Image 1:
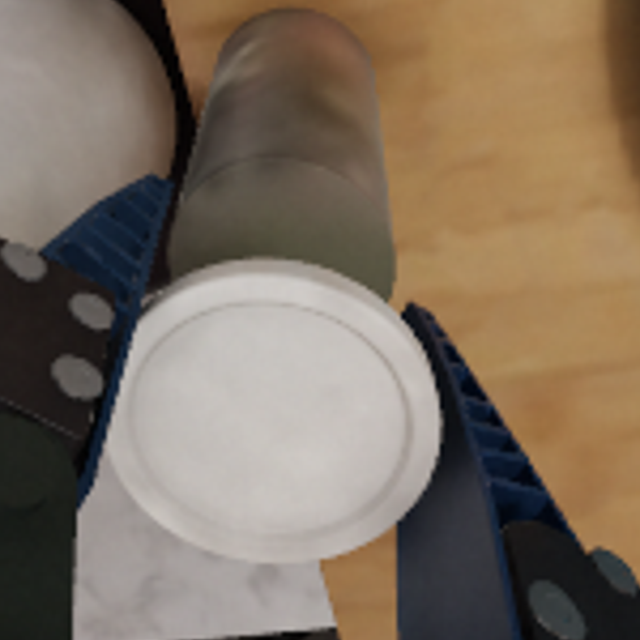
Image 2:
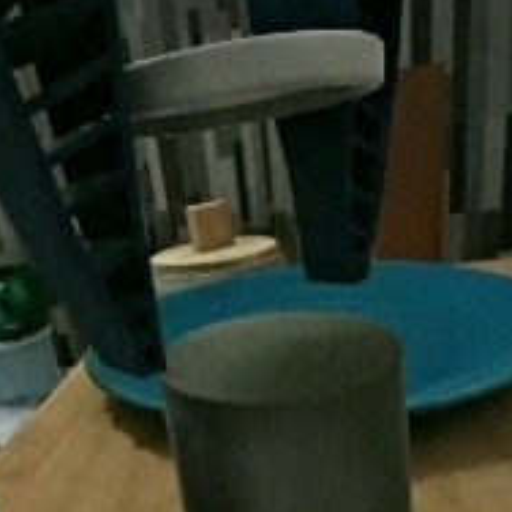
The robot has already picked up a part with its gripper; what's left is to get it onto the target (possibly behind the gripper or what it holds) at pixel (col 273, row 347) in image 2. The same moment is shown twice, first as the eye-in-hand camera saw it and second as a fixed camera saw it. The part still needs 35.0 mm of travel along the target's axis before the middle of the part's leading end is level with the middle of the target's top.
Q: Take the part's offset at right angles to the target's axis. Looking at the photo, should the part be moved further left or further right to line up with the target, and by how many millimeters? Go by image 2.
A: Further right, 3.3 mm
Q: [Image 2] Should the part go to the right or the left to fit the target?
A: It should go to the right.
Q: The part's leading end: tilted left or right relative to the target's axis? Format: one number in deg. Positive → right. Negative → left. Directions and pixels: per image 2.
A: 0
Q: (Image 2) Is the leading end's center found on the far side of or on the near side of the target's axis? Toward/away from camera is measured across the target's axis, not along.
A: Far side
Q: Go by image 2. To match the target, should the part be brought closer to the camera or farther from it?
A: Closer
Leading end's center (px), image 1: (270, 399)
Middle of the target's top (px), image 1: (280, 264)
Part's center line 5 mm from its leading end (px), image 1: (267, 428)
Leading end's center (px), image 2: (226, 116)
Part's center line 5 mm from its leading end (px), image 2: (222, 77)
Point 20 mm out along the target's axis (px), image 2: (261, 221)
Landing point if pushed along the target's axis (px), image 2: (253, 346)
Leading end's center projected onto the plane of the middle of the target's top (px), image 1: (283, 245)
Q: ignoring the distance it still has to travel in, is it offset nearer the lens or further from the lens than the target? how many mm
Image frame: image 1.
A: nearer the lens, 3.6 mm
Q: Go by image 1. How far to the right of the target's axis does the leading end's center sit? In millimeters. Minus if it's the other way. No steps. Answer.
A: 0.2
